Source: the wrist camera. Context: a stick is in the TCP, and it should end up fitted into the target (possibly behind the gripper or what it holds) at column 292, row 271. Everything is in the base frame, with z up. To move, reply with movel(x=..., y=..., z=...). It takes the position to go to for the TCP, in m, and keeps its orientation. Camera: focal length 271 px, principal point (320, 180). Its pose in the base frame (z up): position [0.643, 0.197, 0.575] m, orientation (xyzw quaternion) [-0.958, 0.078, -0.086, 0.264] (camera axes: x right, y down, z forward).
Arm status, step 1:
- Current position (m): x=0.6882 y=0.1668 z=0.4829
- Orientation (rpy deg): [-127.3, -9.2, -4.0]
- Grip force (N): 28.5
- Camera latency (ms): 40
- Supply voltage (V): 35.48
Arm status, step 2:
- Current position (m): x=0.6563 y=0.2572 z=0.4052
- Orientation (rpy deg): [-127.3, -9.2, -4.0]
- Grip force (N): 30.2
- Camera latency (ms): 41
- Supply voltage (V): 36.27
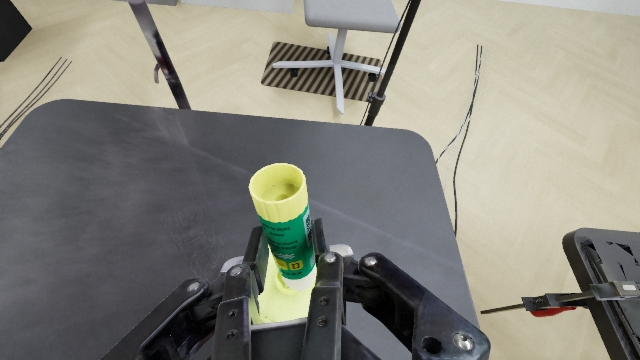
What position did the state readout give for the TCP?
x=0.6563 y=0.2572 z=0.4052
